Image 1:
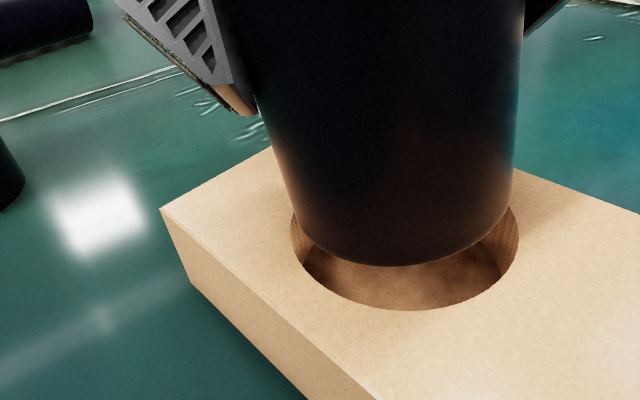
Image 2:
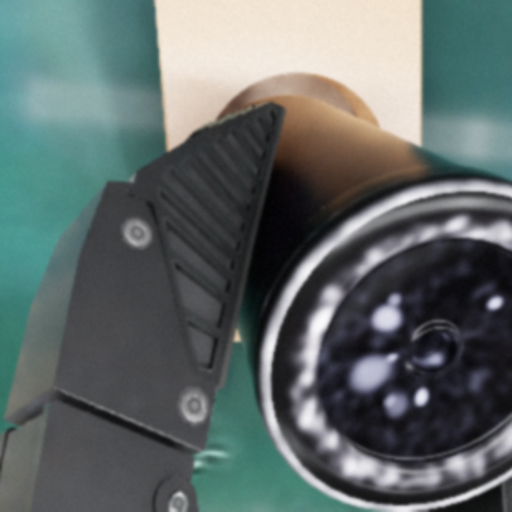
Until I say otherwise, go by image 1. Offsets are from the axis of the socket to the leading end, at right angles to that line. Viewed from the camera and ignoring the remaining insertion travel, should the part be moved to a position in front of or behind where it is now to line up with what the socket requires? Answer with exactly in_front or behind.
in_front

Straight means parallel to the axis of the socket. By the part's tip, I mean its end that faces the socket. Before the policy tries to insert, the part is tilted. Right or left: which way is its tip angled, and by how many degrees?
Right, 7 degrees

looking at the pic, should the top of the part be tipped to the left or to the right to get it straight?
right

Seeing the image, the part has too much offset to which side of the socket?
The left
